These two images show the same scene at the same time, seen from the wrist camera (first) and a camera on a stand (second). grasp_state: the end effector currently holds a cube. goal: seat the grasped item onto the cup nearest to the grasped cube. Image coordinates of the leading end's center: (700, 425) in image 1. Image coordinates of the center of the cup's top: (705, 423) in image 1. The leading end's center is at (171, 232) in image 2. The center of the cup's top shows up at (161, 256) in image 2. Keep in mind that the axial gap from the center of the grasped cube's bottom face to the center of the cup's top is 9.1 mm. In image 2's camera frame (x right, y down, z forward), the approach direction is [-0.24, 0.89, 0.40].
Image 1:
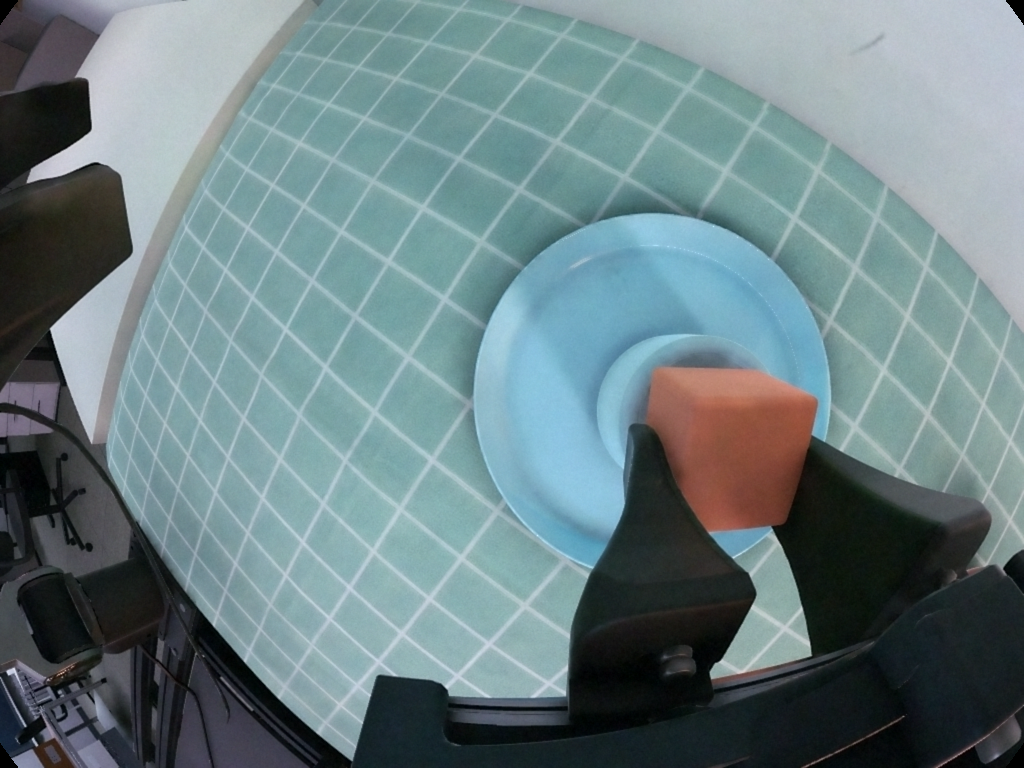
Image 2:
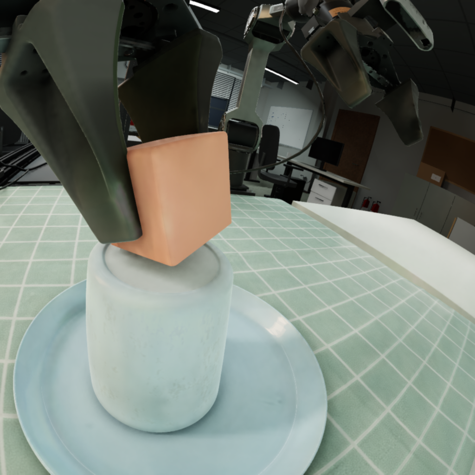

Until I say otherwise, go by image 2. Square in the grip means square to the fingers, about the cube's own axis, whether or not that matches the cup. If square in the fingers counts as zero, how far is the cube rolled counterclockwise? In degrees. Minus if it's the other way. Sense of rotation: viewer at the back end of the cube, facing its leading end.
-5
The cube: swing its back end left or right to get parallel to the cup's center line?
right
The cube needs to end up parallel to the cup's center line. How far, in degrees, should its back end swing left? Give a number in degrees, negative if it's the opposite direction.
-17
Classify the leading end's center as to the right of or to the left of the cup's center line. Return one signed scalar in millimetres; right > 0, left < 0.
2.4
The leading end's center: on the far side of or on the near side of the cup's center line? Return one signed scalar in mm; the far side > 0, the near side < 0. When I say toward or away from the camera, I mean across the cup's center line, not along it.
2.7
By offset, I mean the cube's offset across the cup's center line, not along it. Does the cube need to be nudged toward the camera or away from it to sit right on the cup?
Toward it
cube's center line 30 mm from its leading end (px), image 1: (741, 466)
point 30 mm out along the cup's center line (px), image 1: (730, 433)
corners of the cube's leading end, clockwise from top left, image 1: (650, 364), (760, 370), (740, 478), (637, 479)
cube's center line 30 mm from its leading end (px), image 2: (158, 151)
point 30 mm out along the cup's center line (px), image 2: (172, 178)
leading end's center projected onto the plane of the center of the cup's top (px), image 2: (168, 253)
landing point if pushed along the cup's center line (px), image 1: (694, 422)
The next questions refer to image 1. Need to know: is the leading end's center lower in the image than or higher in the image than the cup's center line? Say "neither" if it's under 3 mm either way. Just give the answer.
neither
